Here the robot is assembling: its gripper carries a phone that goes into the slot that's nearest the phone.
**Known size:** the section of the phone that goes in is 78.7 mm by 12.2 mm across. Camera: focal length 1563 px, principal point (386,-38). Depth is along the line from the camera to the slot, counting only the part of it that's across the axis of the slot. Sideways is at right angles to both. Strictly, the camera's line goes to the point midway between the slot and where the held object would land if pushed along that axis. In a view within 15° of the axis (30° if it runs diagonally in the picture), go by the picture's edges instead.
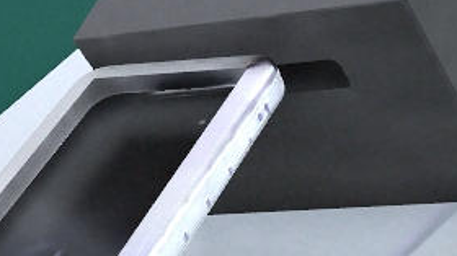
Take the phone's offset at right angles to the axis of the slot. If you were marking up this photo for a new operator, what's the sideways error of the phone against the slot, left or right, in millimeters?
Left, 17 mm
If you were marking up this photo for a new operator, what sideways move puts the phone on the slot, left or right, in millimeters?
Right, 17 mm
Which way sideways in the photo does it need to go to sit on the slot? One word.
right
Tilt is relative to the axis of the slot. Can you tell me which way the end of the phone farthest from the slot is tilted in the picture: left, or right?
Left
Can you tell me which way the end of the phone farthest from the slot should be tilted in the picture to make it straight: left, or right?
Right
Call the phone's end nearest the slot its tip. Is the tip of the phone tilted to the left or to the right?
The tip is tilted to the right.
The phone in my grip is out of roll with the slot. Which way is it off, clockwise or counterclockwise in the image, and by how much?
Clockwise, by 3°.
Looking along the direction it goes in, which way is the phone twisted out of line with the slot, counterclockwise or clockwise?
It's twisted 3° clockwise out of line.
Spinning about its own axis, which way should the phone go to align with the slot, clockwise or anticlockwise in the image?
It should go anticlockwise.
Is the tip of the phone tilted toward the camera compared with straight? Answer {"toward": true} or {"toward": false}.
{"toward": false}
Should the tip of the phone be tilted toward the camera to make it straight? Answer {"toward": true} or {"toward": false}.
{"toward": true}
